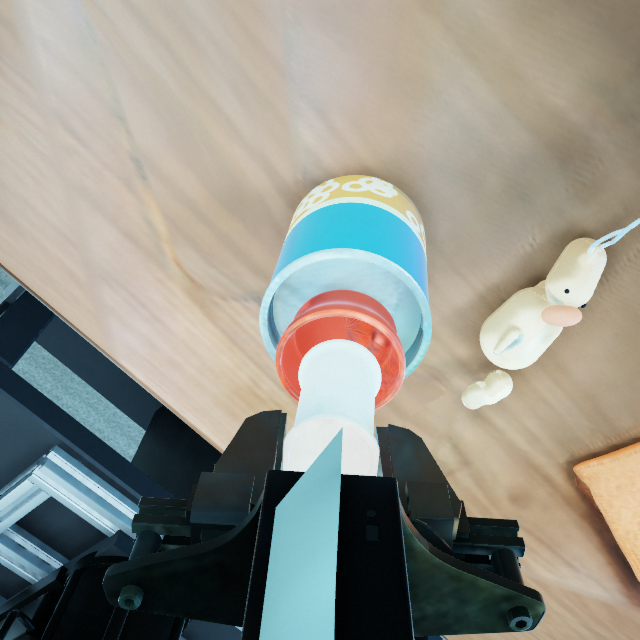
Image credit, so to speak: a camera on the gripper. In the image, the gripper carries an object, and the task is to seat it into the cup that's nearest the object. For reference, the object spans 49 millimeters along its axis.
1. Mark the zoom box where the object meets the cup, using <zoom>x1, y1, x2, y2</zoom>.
<zoom>210, 250, 440, 480</zoom>
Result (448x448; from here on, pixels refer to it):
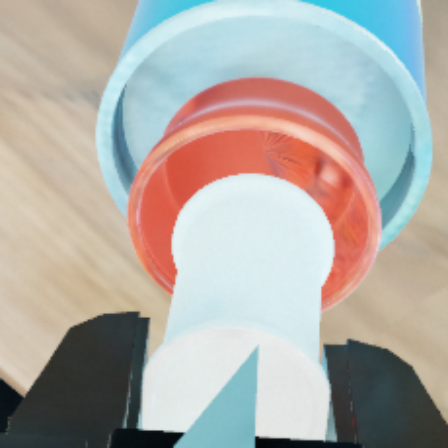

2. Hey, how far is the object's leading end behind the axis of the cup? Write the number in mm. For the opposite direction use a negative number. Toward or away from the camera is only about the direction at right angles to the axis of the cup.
-0.2

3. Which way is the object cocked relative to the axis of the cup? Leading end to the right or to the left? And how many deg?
left, 0.6°

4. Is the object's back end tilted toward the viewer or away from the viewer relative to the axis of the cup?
toward
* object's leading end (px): (253, 243)
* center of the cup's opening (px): (252, 228)
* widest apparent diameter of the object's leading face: 161 px
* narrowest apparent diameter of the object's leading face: 138 px
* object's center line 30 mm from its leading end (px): (242, 337)
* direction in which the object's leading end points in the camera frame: [0.08, -0.43, 0.90]
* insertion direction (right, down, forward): [0.11, -0.53, 0.84]
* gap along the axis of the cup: 4.9 mm
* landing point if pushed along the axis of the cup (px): (255, 228)
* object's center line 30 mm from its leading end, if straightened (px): (238, 354)
